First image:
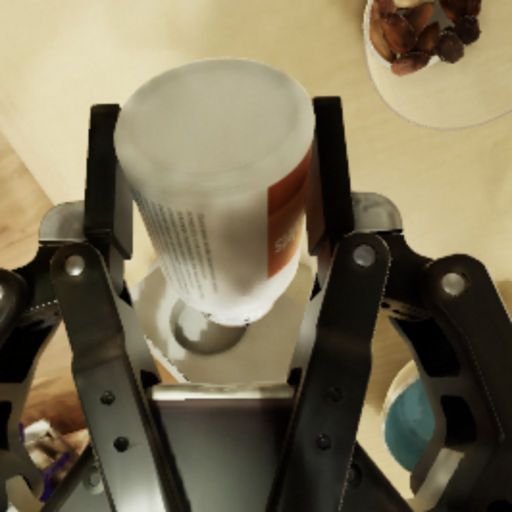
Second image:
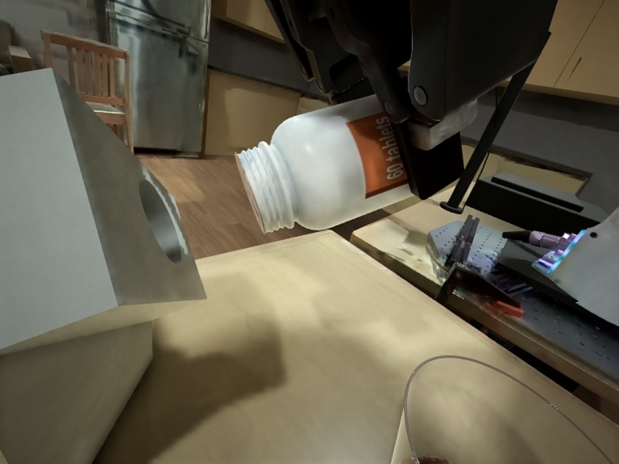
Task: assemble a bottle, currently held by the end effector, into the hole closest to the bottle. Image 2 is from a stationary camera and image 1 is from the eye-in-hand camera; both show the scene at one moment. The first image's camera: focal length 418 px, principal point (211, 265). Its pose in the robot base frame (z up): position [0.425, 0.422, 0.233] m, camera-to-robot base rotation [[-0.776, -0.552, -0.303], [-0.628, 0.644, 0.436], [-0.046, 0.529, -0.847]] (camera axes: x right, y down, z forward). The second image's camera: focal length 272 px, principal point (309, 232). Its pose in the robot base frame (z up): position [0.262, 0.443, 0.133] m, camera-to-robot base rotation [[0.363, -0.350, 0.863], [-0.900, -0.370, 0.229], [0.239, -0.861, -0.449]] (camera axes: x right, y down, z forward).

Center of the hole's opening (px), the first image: (208, 317)
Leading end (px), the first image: (234, 288)
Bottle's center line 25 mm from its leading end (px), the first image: (229, 254)
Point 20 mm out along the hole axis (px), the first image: (203, 298)
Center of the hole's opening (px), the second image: (162, 222)
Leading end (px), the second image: (249, 194)
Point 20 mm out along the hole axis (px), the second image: (206, 208)
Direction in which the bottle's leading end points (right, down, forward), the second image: [-0.91, 0.35, -0.22]
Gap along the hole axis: 39.9 mm
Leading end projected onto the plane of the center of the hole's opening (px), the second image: (152, 225)
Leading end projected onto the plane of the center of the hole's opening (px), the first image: (239, 329)
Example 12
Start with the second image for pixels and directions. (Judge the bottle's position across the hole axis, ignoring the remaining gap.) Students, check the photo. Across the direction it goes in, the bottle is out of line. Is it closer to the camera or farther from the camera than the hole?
Closer
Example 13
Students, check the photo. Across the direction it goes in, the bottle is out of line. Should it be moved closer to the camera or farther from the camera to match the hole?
Farther
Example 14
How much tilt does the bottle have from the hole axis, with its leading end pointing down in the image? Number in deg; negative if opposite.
1
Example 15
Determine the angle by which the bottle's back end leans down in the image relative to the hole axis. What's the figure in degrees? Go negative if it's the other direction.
-1
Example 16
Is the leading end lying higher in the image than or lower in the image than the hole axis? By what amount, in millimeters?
0.0 mm
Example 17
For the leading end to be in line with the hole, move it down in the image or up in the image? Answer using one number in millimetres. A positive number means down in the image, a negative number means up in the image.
0.0
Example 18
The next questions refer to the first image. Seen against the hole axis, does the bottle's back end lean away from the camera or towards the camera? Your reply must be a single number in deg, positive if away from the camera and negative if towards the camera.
-1
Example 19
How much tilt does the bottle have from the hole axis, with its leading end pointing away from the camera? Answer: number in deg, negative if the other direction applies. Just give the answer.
1
